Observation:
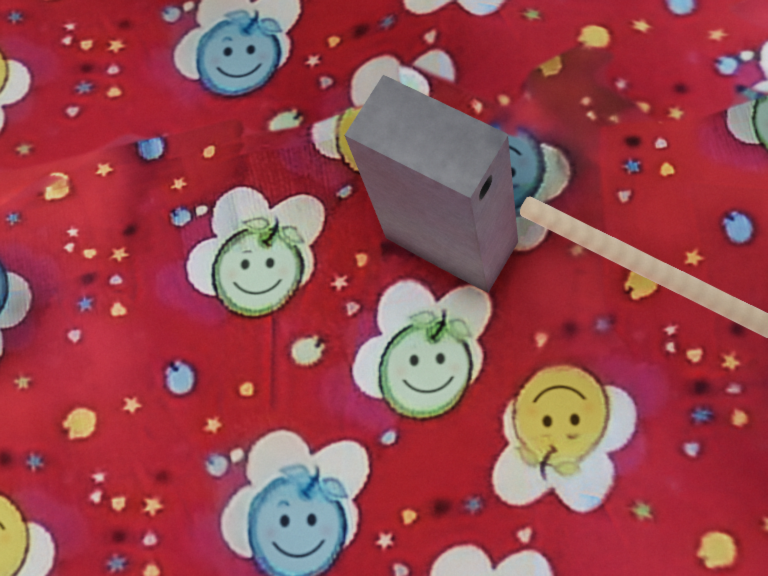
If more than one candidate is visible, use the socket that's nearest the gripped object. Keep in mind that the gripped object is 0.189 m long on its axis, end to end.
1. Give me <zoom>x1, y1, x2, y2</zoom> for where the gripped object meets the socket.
<zoom>430, 70, 640, 280</zoom>
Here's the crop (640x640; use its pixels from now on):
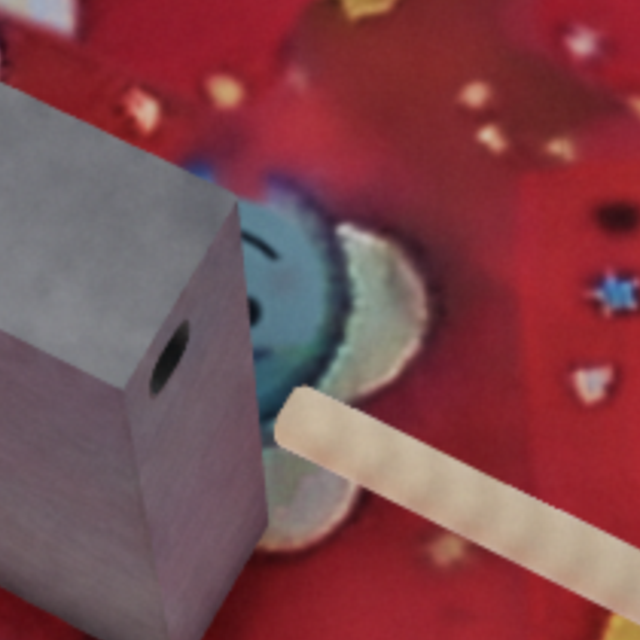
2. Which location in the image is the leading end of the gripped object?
(285, 412)
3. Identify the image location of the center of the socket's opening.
(169, 358)
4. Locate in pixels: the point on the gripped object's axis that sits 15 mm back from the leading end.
(461, 498)
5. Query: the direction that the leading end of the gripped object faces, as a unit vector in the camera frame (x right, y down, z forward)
[-0.85, -0.46, 0.26]
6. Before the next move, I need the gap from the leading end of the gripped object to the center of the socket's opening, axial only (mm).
9.4 mm
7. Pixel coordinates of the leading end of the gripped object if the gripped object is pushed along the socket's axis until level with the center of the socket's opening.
(178, 358)
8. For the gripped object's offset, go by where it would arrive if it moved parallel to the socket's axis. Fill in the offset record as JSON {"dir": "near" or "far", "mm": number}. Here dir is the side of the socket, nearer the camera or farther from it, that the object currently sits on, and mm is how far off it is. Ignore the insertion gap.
{"dir": "far", "mm": 2.5}
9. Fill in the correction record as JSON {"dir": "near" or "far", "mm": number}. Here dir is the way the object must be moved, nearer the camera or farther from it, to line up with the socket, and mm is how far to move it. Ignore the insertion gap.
{"dir": "near", "mm": 2.5}
